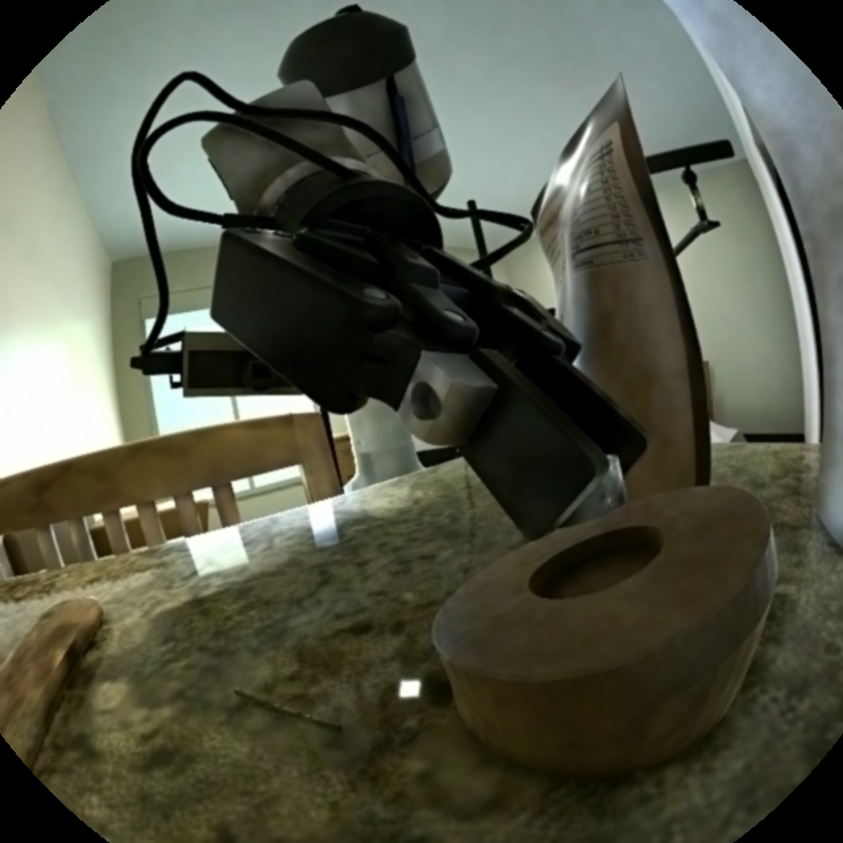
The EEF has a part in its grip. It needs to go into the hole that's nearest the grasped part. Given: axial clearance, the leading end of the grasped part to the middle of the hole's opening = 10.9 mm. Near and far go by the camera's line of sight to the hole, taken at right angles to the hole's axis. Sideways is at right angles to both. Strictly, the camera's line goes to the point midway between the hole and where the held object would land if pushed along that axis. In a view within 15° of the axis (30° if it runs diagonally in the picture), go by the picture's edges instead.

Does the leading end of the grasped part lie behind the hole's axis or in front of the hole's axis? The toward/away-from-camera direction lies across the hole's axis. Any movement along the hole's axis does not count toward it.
Behind

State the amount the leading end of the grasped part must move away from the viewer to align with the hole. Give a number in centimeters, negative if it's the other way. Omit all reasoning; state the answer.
-0.6

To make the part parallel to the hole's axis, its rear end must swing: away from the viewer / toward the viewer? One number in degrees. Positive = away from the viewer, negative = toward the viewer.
-4
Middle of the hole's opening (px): (595, 559)
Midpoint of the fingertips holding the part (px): (602, 489)
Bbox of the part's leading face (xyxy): [513, 498, 627, 532]
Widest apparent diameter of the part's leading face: 117 px
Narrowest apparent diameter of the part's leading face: 21 px
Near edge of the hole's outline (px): (606, 588)
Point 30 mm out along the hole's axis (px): (550, 437)
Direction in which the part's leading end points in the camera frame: [0.21, 0.96, -0.17]
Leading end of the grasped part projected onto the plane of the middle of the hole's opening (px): (584, 554)
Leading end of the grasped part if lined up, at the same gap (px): (581, 516)
